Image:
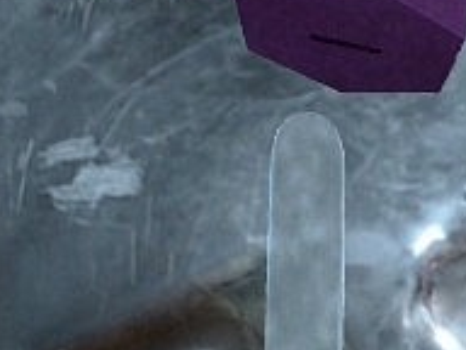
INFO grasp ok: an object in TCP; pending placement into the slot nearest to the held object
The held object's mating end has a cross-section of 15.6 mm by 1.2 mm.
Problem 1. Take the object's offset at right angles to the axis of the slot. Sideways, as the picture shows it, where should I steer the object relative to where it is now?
Further right

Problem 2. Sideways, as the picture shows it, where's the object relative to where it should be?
Too far left

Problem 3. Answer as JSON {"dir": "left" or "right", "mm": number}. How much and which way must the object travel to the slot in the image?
{"dir": "right", "mm": 4.0}

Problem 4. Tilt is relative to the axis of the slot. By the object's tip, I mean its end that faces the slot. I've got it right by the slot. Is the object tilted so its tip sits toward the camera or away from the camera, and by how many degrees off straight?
Tip away from the camera, 3°

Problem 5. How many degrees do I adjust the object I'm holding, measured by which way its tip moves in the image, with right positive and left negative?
13°

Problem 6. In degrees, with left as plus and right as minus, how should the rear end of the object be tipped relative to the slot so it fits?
+13°

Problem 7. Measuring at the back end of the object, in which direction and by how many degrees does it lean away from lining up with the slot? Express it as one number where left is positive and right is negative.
-13°

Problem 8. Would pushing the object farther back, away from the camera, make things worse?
Yes

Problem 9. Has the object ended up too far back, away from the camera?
Yes

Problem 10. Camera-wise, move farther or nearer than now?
Nearer
